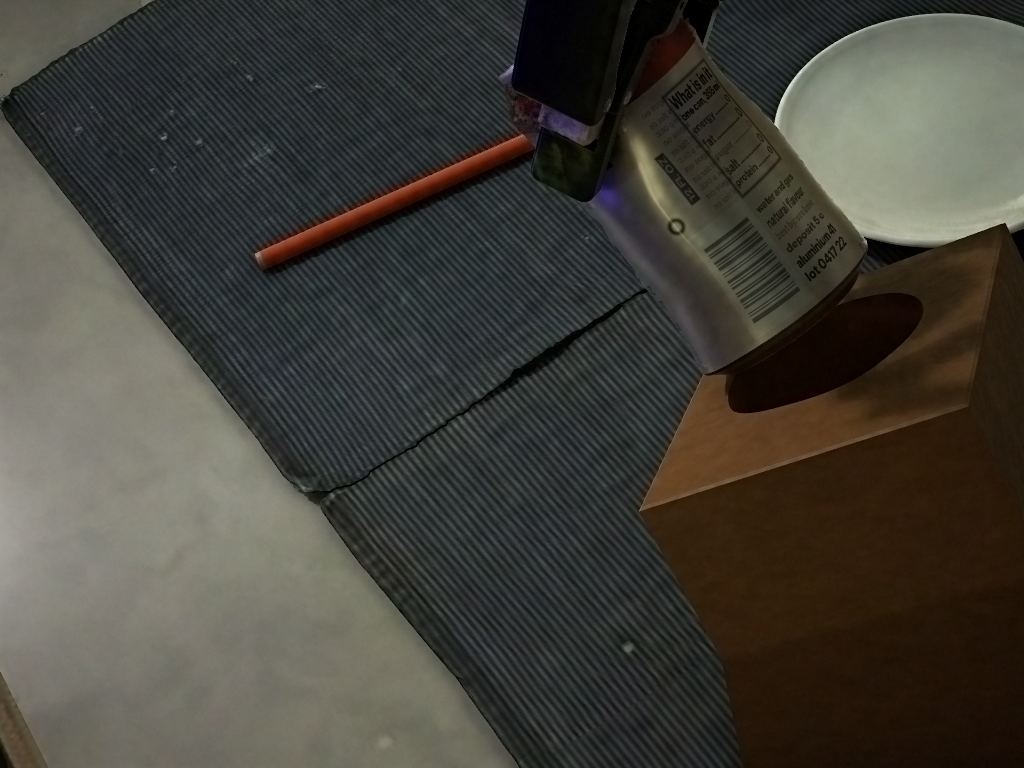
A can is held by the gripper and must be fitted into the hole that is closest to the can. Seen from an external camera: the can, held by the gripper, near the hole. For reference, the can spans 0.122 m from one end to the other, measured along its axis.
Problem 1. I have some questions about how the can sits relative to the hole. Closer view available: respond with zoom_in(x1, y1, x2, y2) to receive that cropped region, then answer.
zoom_in(500, 20, 970, 490)
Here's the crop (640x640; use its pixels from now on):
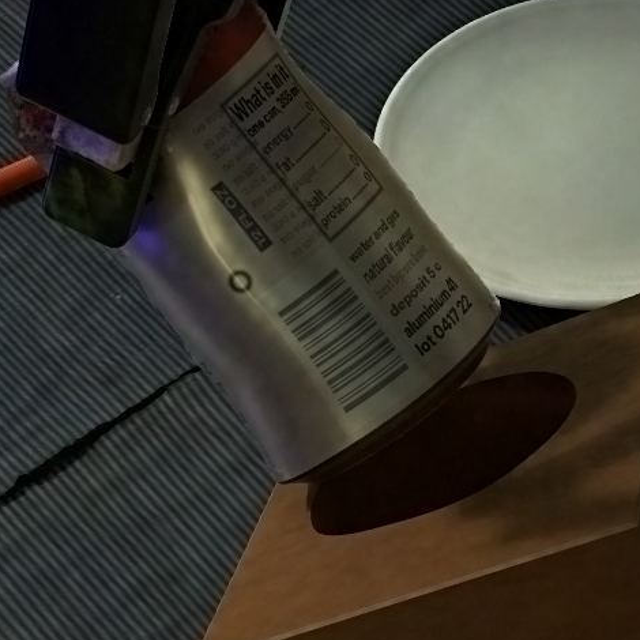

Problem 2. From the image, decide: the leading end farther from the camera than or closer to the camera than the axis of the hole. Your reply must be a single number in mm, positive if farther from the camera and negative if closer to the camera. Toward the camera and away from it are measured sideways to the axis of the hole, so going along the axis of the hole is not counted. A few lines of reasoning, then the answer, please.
Leading end at (398, 412), hole at (437, 452)
Gap along the axis ≈ 9.7 mm
Pushed straight in, it lands at (416, 445)
Its miss has a component of 15.1 px farther from the camera
Scale that way ≈ 1.46 px/mm
Offset = 15.1 / 1.46 = 10.3 mm
So: 10.3

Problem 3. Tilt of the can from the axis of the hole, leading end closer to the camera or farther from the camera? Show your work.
If it were straight, the can would be seen about 71° from end-on
It's seen about 77° from end-on
Its back end leans 77 - 71 = 6° farther from the camera, so its leading end points closer to the camera
So: Closer

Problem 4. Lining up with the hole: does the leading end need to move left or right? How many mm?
3.9 mm right
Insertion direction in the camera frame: [0.47, 0.83, 0.29]
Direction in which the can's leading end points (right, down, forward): [0.63, 0.76, 0.15]
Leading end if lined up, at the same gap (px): (420, 417)
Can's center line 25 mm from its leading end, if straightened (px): (353, 323)
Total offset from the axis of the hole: 11.0 mm
